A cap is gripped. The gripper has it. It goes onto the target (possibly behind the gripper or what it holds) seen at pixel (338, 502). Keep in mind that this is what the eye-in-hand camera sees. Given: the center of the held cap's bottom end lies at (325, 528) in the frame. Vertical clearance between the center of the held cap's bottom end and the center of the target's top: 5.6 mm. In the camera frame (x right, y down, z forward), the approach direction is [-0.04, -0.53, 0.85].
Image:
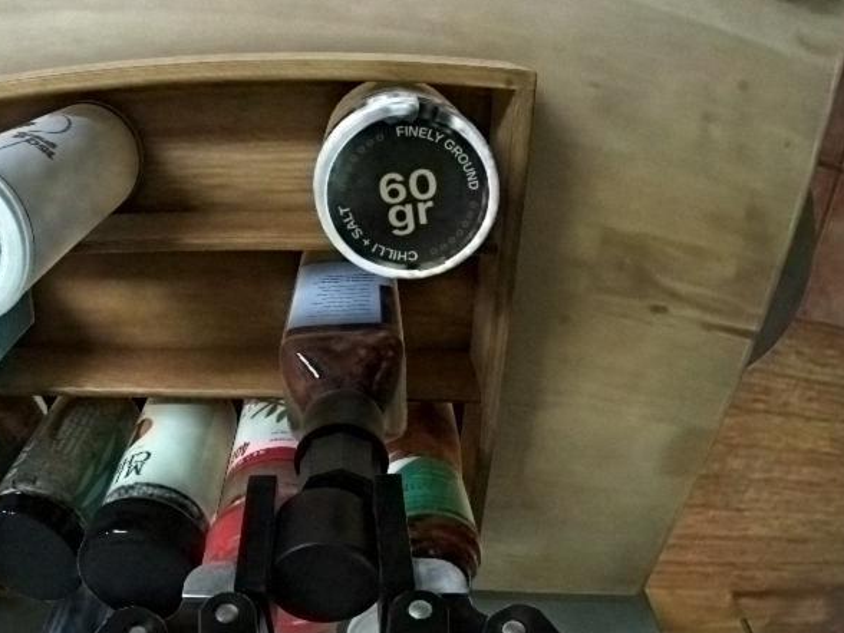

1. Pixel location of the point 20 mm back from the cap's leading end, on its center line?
(325, 585)
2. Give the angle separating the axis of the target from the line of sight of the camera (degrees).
40°
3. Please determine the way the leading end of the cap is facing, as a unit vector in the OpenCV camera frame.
[-0.08, -0.51, 0.86]
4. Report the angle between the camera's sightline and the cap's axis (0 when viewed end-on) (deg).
41°
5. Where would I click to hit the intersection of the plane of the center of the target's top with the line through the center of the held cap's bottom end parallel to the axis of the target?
(326, 513)
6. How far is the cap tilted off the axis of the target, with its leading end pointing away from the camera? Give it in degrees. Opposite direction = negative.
1
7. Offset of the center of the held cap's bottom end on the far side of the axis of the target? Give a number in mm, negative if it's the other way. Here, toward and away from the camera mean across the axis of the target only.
4.1
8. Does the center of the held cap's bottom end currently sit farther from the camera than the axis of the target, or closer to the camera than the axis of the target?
Farther
